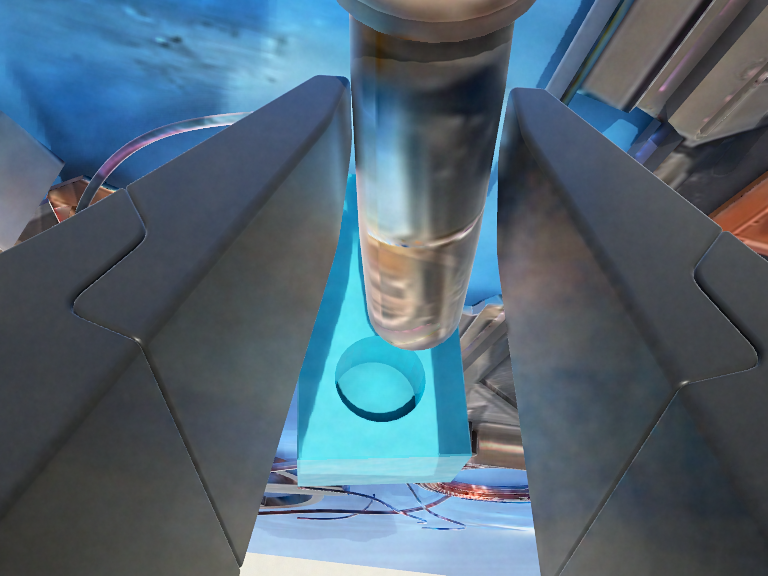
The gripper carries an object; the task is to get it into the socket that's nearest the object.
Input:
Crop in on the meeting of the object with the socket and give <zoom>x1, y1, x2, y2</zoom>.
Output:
<zoom>220, 60, 630, 470</zoom>
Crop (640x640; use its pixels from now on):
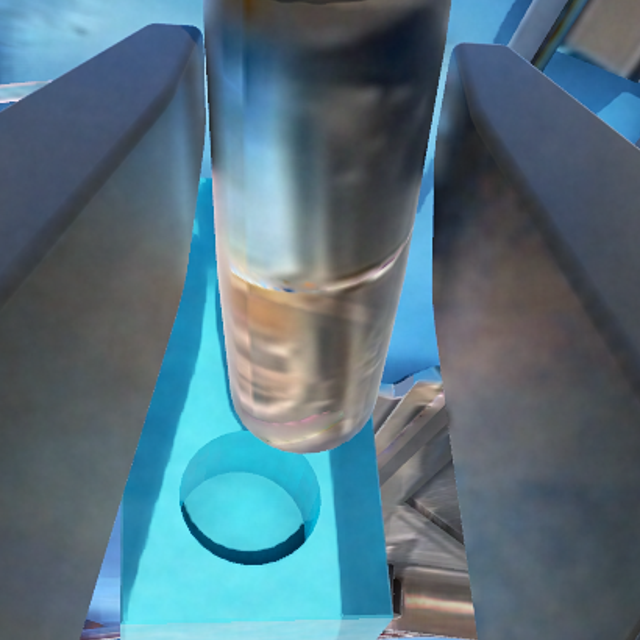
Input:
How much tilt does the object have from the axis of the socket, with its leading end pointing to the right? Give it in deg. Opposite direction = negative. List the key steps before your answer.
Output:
Leading end at (303, 389)
50 mm back along its center line: (318, 137)
If it were straight, that would be at (389, 116)
The difference has a component of 61.3 px to the left
At about 12.8 px/mm, that's 61.3 / 12.8 = 4.8 mm
Its back end leans asin(4.8 / 50) = 6° that way, so its leading end points to the right
So: +6
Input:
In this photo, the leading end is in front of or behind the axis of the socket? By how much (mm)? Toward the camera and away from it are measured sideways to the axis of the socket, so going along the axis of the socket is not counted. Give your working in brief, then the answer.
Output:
Leading end at (303, 389), socket at (250, 496)
Gap along the axis ≈ 29.9 mm
Pushed straight in, it lands at (275, 480)
Its miss has a component of 21.9 px away from the viewer
Scale that way ≈ 6.68 px/mm
Offset = 21.9 / 6.68 = 3.3 mm
So: 3.3 mm behind
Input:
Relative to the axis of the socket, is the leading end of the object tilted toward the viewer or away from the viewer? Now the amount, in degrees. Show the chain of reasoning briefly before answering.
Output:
If it were straight, the object would be seen about 27° from end-on
It's seen about 23° from end-on
Its back end leans 27 - 23 = 4° toward the viewer, so its leading end points away from the viewer
So: 4 degrees away
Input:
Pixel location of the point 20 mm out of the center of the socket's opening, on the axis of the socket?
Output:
(265, 440)
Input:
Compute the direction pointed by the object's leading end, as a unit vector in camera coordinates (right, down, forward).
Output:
[0.01, 0.42, 0.91]
